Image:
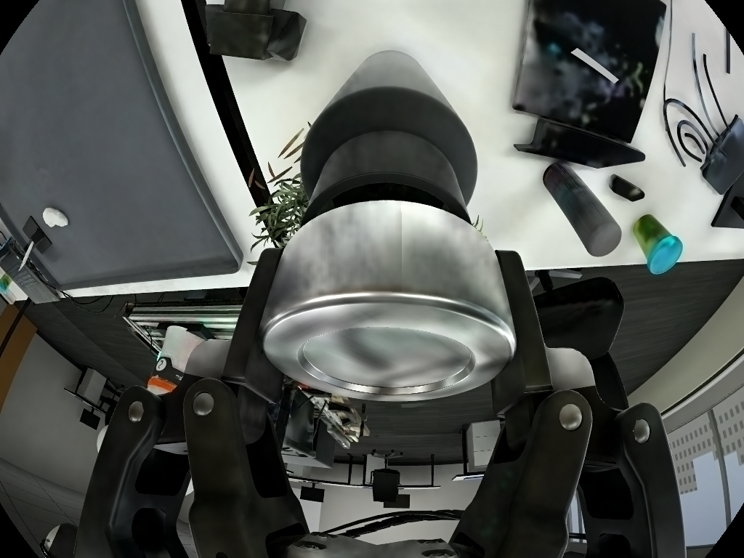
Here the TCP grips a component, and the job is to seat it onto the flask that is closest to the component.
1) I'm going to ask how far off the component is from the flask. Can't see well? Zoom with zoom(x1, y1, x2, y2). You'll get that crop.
zoom(210, 110, 570, 470)
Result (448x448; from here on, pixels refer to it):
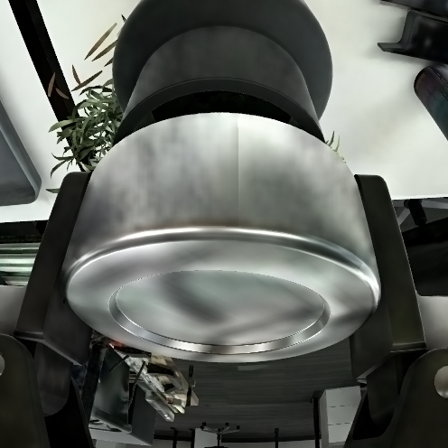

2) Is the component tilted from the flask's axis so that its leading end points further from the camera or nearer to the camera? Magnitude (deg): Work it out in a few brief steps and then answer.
If it were straight, the component would be seen about 49° from end-on
It's seen about 53° from end-on
Its rear end leans 53 - 49 = 4° further from the camera, so its leading end points nearer to the camera
Answer: 4° nearer

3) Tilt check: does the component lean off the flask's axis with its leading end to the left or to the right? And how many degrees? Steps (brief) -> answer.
Leading end at [222, 221]
20 mm back along its center line: [219, 310]
If it were straight, that would be at [220, 306]
The difference has a component of 0.6 px to the left
At about 5.59 px/mm, that's 0.6 / 5.59 = 0.1 mm
Its rear end leans asin(0.1 / 20) = 0° that way
Answer: 0°

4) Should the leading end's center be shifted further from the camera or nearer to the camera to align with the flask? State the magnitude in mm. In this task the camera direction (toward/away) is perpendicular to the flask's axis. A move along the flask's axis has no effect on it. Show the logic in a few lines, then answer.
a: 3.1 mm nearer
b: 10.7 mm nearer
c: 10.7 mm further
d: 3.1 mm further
Leading end at [222, 221], flask at [219, 176]
Gap along the axis ≈ 10.5 mm
Pushed straight on, it lands at [223, 186]
Its miss has a component of 9.9 px further from the camera
Scale that way ≈ 3.23 px/mm
Offset = 9.9 / 3.23 = 3.1 mm
Answer: a

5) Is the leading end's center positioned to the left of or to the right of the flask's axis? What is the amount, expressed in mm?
1.2 mm right

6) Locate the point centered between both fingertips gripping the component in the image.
[225, 186]

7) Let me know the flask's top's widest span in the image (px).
220

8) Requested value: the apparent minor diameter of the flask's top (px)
165

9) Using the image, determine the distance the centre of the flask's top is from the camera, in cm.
8.3 cm

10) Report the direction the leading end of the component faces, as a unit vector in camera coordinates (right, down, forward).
[0.06, -0.78, 0.62]
